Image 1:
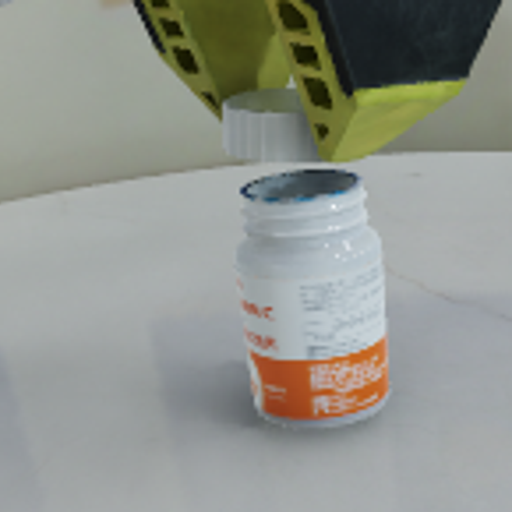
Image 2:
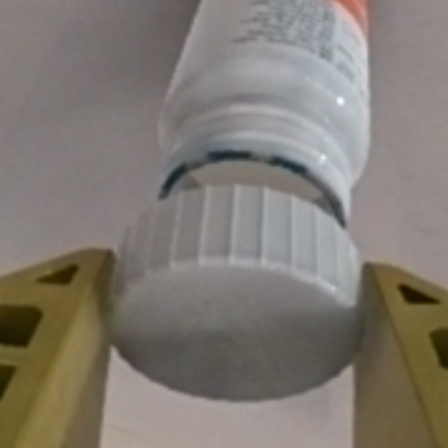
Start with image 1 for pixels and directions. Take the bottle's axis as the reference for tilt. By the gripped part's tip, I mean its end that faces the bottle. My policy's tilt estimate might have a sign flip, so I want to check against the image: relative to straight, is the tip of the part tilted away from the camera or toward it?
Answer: The tip is tilted away from the camera.
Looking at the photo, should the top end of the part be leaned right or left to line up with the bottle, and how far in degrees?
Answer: Left, 6°
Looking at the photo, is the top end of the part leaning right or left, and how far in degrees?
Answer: Right, 6°
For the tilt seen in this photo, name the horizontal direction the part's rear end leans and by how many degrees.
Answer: Right, 6°
